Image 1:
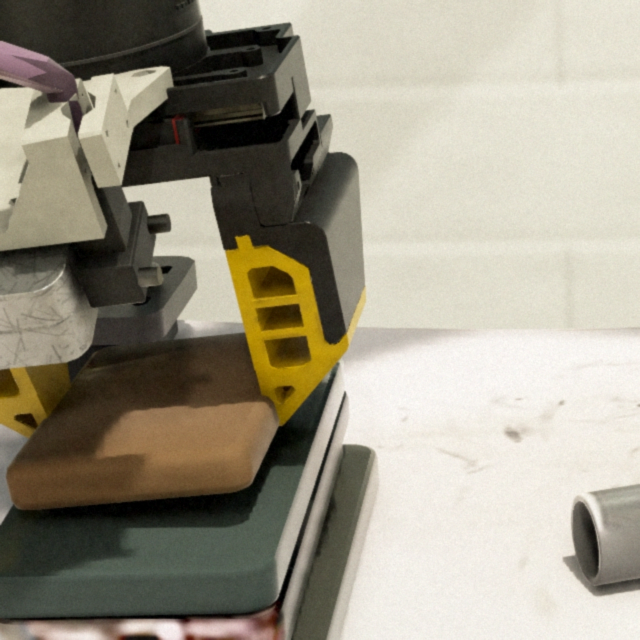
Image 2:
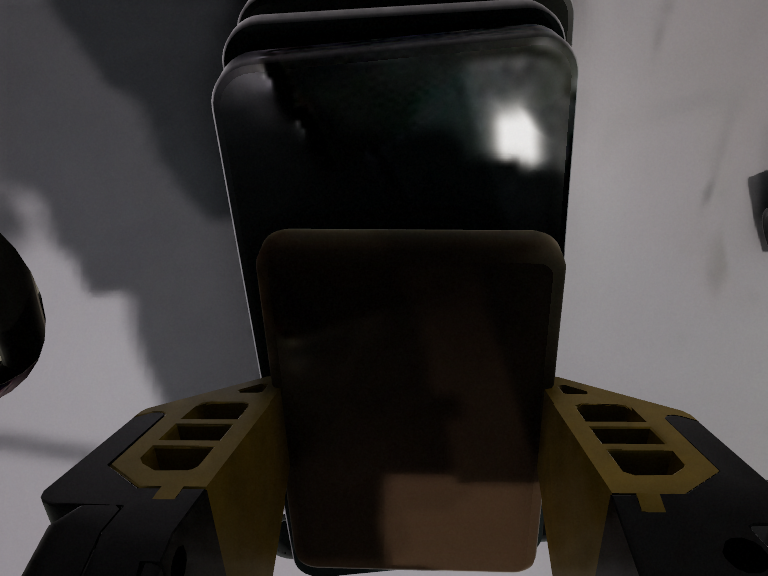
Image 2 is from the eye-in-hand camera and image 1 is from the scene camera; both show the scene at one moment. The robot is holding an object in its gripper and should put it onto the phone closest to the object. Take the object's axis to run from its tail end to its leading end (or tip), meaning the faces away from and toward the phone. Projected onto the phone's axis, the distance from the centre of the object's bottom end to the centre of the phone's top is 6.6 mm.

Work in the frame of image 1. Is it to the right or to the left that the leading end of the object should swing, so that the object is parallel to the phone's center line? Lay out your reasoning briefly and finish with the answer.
Leading end at (170, 434)
10 mm back along its center line: (163, 399)
If it were straight, that would be at (166, 399)
The difference has a component of 3.3 px to the left
At about 3.81 px/mm, that's 3.3 / 3.81 = 0.9 mm
Its tail end leans asin(0.9 / 10) = 5° that way, so its leading end points to the right
Final answer: left
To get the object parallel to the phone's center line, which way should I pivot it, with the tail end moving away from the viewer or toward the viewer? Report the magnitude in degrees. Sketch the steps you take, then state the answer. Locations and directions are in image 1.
If it were straight, the object would be seen about 68° from end-on
It's seen about 71° from end-on
Its tail end leans 71 - 68 = 3° away from the viewer, so its leading end points toward the viewer
Final answer: toward, 3°
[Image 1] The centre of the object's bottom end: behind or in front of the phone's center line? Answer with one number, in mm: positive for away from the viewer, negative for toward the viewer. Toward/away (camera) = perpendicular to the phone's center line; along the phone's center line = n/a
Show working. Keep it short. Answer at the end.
Image 1: leading end at (170, 434), phone at (176, 448)
Image 2: leading end at (412, 402), phone at (409, 365)
Let g be the gap along the axis, d the offset away from image 1's camera, and s the offset to the right in image 1
s ≈ -1.4 mm
In image 1 it looks 3.9 mm out along the axis: 0.93 g + 0.37 d = 3.9
In image 2 it looks 8.9 mm out along the axis: 0.6 g - 0.79 d - 0.13 s = 8.9
Solving: g = 6.6 mm, d = -6.0 mm
Final answer: -6.0
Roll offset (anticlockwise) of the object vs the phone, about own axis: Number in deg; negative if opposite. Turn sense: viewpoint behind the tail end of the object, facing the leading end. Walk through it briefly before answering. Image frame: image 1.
Across its leading end, its midline runs from (59, 445) to (282, 423)
Matched to the phone, that would run from (59, 446) to (283, 422)
So it's rolled about 1° clockwise
Final answer: -1
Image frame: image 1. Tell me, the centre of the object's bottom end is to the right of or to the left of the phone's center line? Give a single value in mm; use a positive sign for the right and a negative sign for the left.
-1.4
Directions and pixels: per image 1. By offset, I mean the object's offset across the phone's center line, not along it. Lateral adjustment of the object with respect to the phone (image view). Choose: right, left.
Right
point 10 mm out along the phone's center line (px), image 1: (173, 414)
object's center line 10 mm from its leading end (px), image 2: (412, 430)
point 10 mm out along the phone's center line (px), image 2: (412, 391)
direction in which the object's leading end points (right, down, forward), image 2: [0.05, -0.50, 0.87]
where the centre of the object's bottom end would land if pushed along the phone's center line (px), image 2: (410, 385)
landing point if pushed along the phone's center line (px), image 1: (172, 457)
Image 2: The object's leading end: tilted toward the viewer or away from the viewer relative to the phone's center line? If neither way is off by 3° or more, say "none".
none
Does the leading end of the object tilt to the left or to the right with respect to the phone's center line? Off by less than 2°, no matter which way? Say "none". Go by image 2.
right
